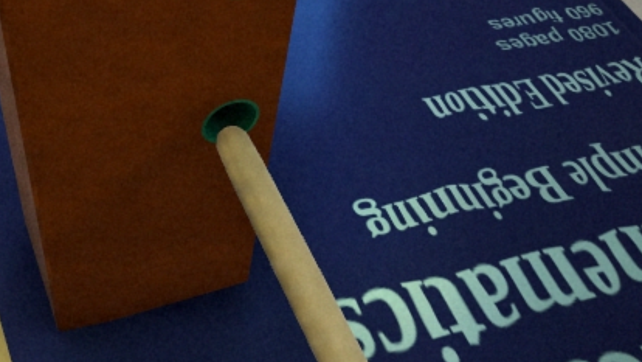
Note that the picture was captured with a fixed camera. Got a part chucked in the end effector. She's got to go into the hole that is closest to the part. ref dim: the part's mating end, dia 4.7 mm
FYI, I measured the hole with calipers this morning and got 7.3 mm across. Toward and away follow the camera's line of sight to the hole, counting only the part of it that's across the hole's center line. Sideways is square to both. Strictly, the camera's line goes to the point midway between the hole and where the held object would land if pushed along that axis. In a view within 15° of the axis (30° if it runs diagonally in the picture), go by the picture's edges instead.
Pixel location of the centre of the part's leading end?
[228, 134]
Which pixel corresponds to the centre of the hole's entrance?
[230, 121]
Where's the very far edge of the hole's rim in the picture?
[237, 136]
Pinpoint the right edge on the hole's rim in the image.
[255, 109]
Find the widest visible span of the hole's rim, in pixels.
55
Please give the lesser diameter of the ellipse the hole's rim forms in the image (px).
32
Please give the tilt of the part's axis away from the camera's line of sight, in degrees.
53
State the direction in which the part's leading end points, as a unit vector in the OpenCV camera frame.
[-0.29, -0.77, 0.57]
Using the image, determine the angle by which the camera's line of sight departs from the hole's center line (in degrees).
54
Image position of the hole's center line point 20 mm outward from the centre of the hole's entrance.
[289, 238]
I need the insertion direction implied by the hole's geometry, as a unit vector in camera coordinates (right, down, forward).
[-0.30, -0.78, 0.55]
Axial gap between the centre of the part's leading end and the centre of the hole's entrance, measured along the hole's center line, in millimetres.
4.2 mm
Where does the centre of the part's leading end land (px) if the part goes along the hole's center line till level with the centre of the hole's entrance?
[216, 111]
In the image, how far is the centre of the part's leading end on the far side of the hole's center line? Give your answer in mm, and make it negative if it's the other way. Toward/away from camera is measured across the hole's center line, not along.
-3.5
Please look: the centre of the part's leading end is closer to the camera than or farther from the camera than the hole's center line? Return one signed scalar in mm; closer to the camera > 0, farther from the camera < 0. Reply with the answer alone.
3.5
